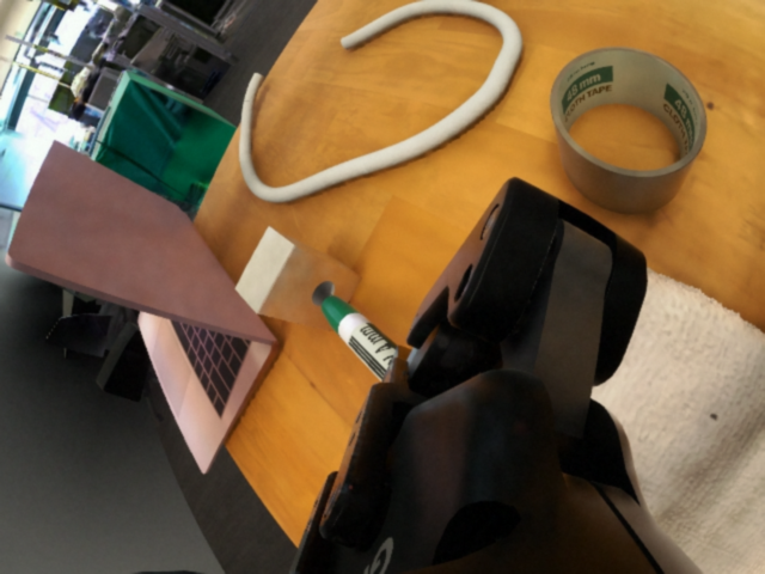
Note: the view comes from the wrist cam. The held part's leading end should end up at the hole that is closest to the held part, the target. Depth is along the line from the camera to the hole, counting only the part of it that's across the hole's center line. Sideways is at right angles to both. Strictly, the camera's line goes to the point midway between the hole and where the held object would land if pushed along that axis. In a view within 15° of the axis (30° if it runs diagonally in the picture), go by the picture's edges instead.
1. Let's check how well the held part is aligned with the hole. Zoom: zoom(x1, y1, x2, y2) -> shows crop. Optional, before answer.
zoom(260, 210, 420, 370)
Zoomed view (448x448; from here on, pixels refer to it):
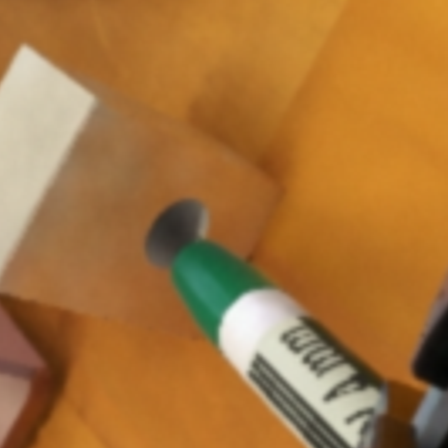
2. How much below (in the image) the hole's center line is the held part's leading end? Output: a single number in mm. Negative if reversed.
2.8
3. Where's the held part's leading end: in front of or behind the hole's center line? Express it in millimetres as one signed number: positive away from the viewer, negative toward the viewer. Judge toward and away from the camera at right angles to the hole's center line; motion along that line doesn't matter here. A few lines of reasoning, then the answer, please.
Leading end at [197, 266], hole at [177, 234]
Gap along the axis ≈ 12.0 mm
Pushed straight in, it lands at [165, 240]
Its miss has a component of 5.3 px toward the viewer
Scale that way ≈ 2.8 px/mm
Offset = 5.3 / 2.8 = 1.9 mm
Answer: -1.9
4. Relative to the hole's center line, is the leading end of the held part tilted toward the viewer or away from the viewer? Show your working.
If it were straight, the held part would be seen about 52° from end-on
It's seen about 31° from end-on
Its tail end leans 52 - 31 = 21° toward the viewer, so its leading end points away from the viewer
Answer: away
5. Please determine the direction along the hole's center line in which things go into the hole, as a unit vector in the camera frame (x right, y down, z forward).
[-0.69, -0.47, 0.55]
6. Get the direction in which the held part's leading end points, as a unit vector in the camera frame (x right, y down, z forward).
[-0.47, -0.33, 0.82]
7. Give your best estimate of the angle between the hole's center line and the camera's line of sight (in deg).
50 degrees
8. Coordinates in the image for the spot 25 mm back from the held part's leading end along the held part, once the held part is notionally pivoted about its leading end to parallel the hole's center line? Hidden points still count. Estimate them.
[270, 326]
